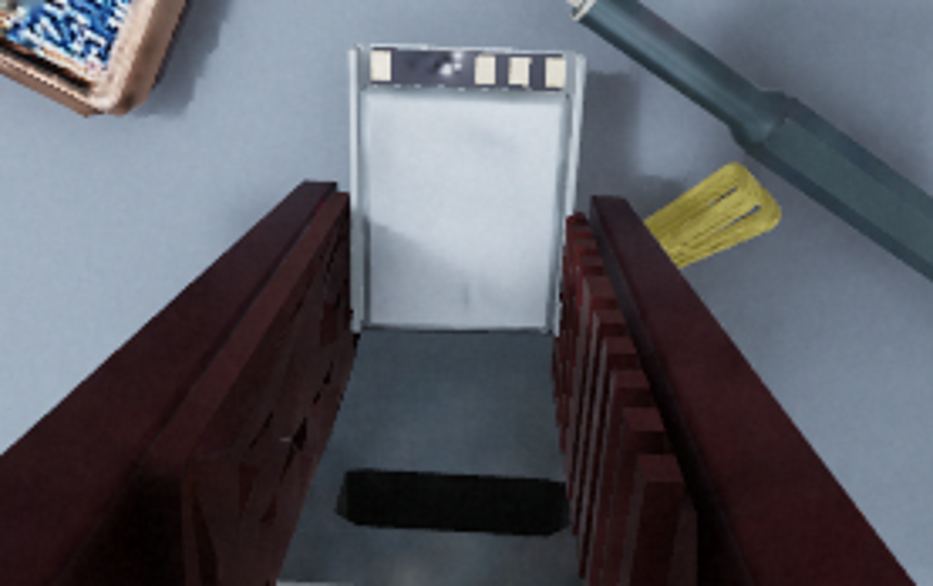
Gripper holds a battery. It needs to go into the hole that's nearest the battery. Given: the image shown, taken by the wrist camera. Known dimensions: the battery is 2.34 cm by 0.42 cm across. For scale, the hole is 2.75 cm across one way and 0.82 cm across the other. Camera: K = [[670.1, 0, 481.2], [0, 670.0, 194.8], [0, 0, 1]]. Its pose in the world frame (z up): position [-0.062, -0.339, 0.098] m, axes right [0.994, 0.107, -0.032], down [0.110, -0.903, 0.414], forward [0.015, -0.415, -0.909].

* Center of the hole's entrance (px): (453, 501)
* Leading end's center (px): (458, 330)
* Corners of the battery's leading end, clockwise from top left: (355, 320), (559, 325), (564, 341), (350, 336)
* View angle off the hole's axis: 41°
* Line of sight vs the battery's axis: 63°
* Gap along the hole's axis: 21.0 mm
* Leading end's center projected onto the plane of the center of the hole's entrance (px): (453, 469)
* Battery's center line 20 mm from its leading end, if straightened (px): (463, 165)
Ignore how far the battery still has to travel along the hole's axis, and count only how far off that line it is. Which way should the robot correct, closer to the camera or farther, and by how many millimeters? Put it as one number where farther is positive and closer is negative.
-4.8 mm
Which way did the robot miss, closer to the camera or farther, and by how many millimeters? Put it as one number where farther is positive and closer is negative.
+4.8 mm
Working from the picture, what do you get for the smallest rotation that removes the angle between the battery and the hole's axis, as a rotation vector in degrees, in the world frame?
[9, 1, 0]
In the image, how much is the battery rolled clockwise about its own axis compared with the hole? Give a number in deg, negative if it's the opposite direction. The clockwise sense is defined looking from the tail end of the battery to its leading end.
-3
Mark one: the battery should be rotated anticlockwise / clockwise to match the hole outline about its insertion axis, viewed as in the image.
clockwise
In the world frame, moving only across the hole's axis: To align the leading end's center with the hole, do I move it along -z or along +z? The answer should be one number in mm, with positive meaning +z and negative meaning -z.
+4.8
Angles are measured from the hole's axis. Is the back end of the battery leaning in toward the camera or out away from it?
away
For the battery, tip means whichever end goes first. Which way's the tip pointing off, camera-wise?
Toward the camera.
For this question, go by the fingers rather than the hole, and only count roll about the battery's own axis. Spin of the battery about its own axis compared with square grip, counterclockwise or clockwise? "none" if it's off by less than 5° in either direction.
none
